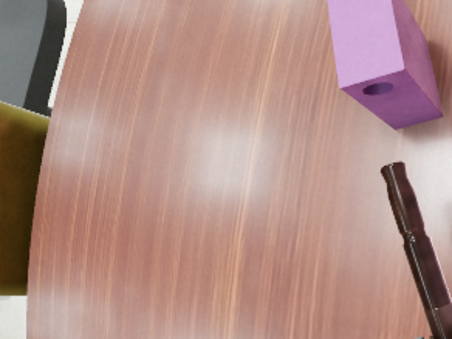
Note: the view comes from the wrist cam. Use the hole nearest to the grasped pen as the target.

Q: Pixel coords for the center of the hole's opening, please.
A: (378, 89)

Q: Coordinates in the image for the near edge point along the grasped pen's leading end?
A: (391, 162)

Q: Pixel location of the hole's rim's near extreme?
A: (377, 83)

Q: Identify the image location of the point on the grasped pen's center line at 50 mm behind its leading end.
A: (444, 323)

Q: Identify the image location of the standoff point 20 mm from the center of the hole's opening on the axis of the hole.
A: (389, 149)

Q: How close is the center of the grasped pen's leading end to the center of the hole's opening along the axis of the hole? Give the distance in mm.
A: 24.7 mm

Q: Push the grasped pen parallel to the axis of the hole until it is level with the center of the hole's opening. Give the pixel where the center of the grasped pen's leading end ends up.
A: (377, 88)

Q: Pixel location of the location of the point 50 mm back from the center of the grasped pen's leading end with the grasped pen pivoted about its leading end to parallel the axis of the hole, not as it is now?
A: (426, 330)
